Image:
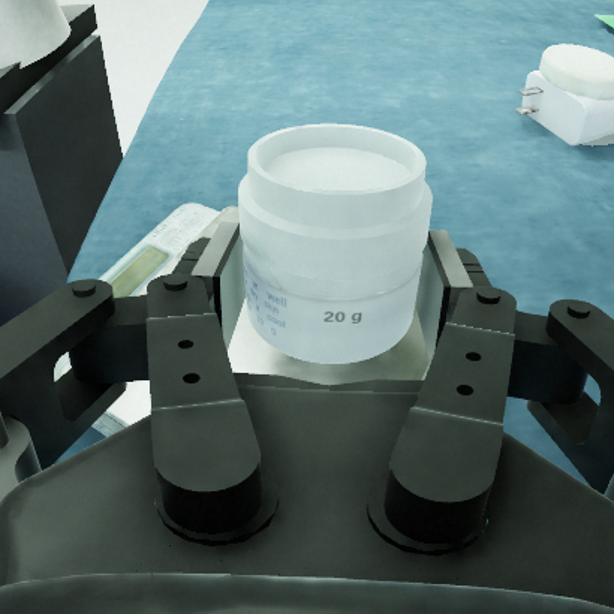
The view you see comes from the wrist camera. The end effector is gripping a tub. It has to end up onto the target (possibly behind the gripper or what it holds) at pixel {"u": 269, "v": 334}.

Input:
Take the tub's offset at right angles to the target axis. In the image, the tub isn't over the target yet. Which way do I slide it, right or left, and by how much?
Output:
Left, 18.4 mm

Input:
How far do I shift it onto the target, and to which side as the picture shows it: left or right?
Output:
18.4 mm to the left

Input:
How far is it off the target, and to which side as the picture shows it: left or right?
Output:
18.4 mm to the right

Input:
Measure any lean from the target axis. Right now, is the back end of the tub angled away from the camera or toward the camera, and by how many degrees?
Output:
Away from the camera, 10.0 degrees

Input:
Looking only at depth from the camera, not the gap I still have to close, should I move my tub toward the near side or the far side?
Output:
Toward the far side.
